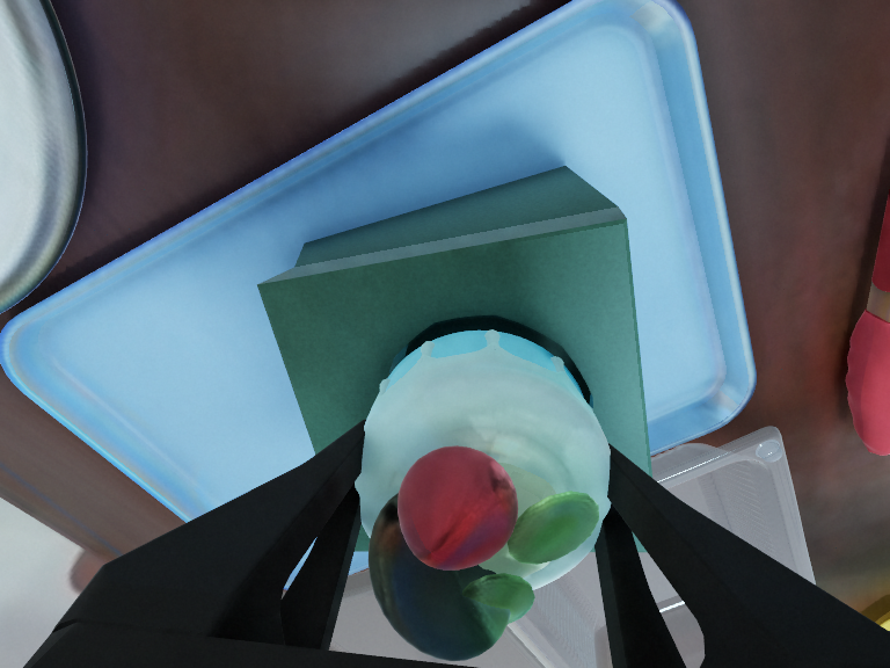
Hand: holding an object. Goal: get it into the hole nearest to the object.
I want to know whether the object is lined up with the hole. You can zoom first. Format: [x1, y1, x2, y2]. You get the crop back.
[150, 220, 580, 650]
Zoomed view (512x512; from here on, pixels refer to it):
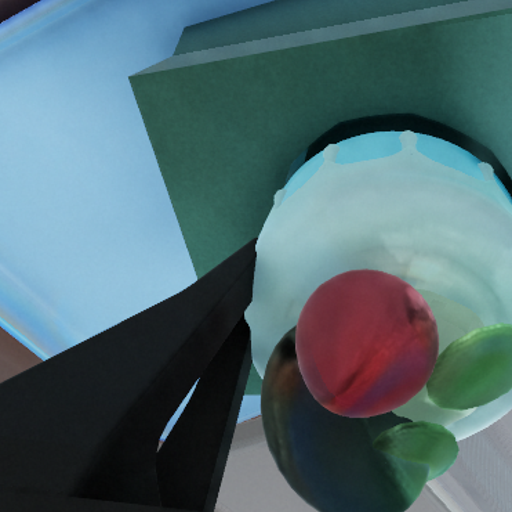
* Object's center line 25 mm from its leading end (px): (394,309)
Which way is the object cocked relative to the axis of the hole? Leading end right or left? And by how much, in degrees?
9.2° left
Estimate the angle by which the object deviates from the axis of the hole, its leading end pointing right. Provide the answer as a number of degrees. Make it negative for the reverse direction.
-9.2
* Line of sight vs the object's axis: 30.5°
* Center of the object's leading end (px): (393,250)
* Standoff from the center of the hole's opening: 9 mm
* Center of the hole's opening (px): (398,232)
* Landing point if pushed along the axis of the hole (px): (398,233)
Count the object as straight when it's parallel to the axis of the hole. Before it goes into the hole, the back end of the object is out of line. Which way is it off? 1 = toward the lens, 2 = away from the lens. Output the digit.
1
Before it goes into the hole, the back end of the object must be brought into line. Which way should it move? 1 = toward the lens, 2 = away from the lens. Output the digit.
2
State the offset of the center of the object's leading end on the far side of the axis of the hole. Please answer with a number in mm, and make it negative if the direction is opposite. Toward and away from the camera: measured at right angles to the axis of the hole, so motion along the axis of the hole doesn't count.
0
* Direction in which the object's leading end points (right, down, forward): [0.06, -0.33, 0.94]
